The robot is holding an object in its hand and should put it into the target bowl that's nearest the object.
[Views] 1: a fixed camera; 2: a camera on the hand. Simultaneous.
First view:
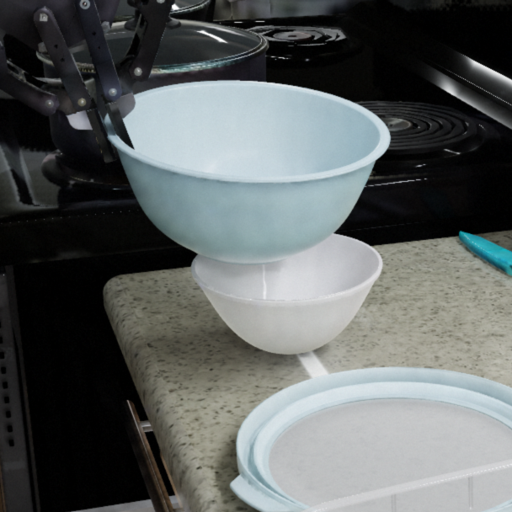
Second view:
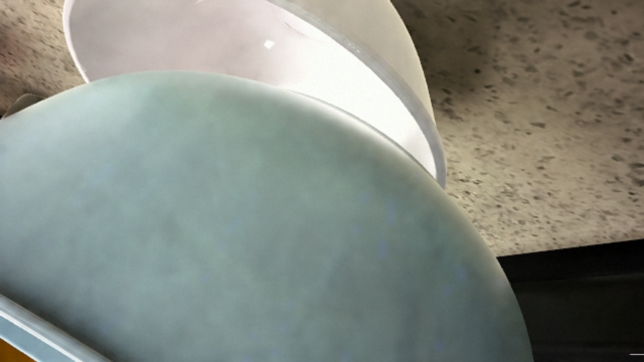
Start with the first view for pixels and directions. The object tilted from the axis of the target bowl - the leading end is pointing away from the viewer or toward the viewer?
Away
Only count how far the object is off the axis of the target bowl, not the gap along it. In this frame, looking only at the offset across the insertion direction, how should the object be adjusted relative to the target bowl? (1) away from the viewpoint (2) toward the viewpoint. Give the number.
2
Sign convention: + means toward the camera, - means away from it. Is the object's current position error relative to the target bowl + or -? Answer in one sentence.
The error is -.
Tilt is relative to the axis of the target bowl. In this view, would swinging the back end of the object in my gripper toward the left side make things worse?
No
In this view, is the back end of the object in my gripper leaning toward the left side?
No
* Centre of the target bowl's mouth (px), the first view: [287, 265]
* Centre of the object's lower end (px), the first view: [244, 239]
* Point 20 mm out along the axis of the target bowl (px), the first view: [286, 237]
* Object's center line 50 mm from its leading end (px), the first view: [246, 170]
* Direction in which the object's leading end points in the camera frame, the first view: [-0.08, 0.88, 0.47]
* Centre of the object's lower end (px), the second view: [331, 183]
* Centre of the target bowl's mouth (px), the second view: [248, 122]
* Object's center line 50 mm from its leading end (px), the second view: [241, 329]
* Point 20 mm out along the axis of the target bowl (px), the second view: [220, 173]
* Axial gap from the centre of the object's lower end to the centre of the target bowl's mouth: 12.4 mm
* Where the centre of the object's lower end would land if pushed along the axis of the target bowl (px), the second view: [347, 149]
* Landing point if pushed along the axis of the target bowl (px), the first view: [245, 256]
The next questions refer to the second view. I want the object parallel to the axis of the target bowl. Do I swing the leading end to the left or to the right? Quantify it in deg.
Left, 6°
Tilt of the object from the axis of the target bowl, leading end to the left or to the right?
Right
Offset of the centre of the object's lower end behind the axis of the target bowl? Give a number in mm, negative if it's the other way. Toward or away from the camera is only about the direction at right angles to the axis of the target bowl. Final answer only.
-13.3
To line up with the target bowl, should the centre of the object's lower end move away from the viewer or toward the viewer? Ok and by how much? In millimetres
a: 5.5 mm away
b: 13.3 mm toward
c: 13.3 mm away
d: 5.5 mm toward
c
